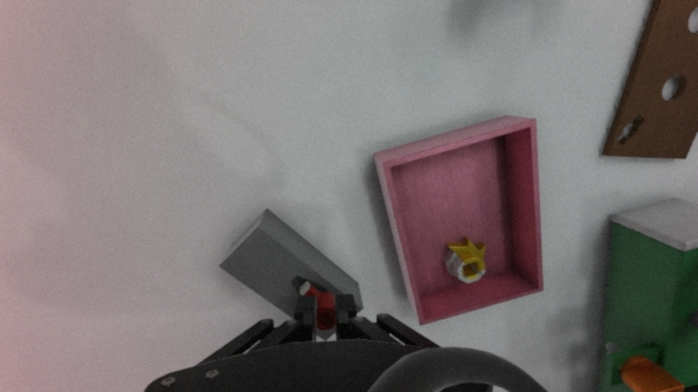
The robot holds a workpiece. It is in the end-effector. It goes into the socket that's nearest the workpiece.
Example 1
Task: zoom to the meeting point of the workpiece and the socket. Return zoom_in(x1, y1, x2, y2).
zoom_in(270, 250, 370, 350)
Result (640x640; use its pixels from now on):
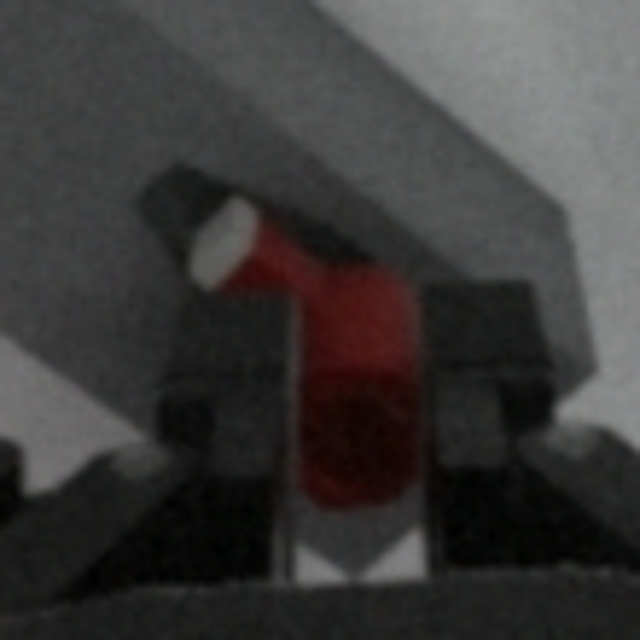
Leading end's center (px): (313, 298)
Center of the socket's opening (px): (254, 260)
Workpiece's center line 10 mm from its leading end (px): (310, 368)
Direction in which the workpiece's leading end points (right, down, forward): [-0.08, -0.19, 0.98]
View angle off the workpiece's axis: 30°
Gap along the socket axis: 4.4 mm
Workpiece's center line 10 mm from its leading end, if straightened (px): (312, 384)
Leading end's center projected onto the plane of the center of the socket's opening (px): (313, 263)
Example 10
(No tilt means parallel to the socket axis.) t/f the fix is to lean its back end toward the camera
false
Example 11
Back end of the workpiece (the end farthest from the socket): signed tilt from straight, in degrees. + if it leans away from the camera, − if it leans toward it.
-8°
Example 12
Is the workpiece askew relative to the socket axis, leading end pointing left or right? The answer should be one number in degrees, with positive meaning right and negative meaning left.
1
